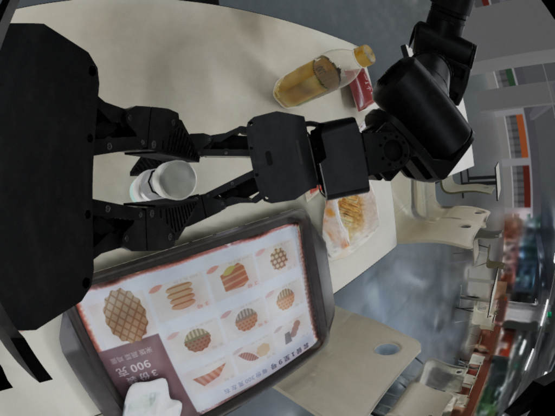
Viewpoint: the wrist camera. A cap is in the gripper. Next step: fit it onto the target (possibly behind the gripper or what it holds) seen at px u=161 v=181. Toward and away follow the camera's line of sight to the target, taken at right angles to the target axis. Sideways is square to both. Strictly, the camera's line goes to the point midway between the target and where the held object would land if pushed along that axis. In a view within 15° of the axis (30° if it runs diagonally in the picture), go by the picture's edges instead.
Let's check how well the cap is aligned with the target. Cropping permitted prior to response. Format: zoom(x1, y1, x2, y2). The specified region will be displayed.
zoom(120, 110, 220, 210)
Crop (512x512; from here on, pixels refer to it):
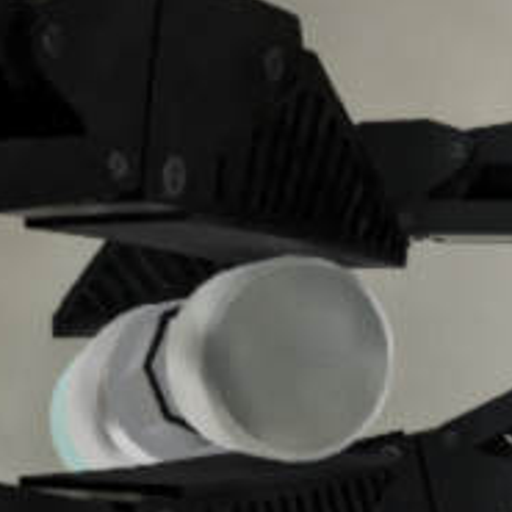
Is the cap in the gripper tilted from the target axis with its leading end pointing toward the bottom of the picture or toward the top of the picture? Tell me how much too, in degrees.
7° up
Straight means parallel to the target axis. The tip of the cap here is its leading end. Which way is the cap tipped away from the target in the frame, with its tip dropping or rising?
rising
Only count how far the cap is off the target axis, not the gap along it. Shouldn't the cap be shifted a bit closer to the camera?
Yes
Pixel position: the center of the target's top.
(215, 366)
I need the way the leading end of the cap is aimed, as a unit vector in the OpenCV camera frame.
[-0.64, -0.09, 0.77]
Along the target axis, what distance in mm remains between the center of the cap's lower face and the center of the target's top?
Unclear when looking along the axis: probably 1 to 25 mm. A look from the side would help.
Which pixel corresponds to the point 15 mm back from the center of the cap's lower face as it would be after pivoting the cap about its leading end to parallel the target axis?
(279, 346)
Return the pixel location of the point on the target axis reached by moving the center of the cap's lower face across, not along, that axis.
(225, 360)
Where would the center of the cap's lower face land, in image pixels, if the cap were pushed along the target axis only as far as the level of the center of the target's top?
(244, 364)
